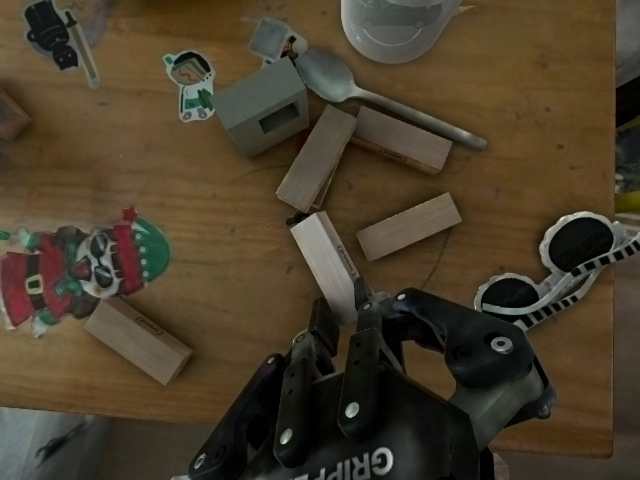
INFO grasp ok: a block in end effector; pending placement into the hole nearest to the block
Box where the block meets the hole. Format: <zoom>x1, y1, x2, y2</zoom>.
<zoom>130, 30, 480, 380</zoom>
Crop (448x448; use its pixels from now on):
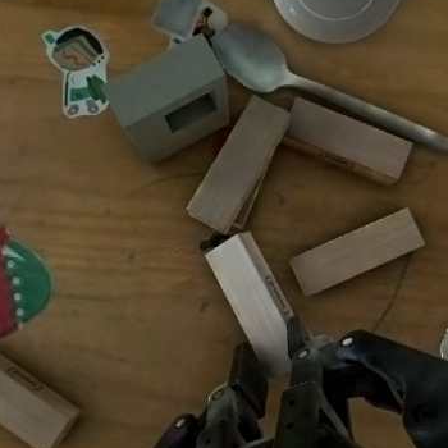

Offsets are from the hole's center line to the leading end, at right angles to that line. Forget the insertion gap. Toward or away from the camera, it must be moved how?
Toward the camera

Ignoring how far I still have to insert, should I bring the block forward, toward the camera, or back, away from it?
I should bring it forward.

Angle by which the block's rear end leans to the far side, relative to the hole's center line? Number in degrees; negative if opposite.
-0.9

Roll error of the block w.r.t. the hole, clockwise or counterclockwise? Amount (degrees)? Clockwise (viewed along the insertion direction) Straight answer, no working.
30.8 deg counterclockwise

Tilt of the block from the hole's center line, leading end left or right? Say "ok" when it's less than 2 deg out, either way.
ok

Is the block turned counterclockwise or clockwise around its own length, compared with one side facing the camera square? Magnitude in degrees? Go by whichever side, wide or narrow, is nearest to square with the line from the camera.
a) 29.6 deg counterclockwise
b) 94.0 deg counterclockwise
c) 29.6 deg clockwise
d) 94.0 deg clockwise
a

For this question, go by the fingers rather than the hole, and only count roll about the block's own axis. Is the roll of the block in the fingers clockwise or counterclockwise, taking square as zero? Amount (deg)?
15.3 deg counterclockwise

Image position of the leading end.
x=227, y=243

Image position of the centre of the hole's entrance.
x=192, y=112

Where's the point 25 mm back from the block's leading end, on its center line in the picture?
x=248, y=283

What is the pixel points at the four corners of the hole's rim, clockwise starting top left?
x=164, y=115, x=214, y=89, x=217, y=109, x=172, y=133

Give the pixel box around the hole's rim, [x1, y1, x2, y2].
[164, 89, 217, 133]

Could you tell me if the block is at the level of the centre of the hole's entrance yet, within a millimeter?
No

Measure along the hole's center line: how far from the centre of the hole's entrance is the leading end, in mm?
72 mm

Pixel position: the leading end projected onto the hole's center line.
x=255, y=225

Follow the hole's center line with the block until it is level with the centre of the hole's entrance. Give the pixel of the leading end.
x=166, y=132

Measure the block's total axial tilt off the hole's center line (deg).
1.3
